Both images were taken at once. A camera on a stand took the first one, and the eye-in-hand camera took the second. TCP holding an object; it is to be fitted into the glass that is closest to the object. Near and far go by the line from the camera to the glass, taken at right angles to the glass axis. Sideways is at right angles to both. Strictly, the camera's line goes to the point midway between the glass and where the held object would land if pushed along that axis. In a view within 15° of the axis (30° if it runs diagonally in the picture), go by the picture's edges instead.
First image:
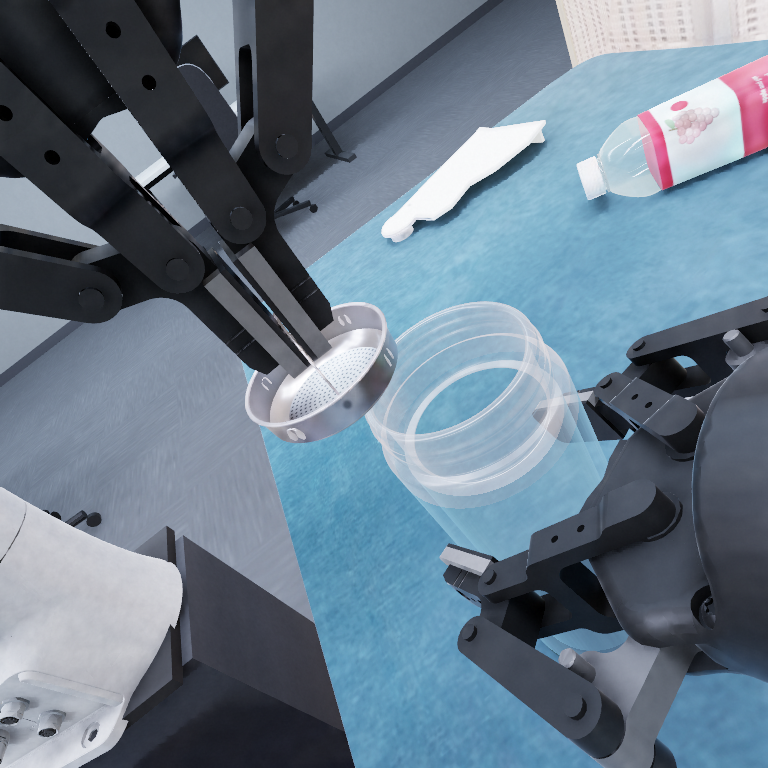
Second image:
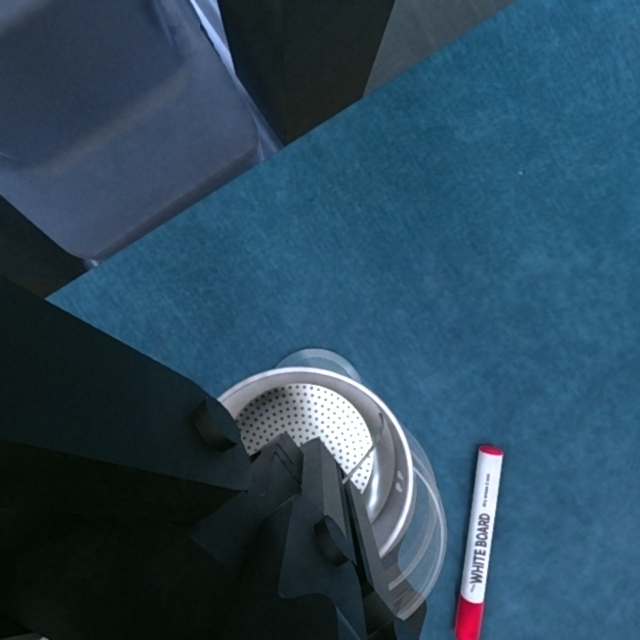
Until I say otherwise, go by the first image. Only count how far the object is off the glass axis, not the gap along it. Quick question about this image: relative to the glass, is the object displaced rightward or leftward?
It's displaced leftward.
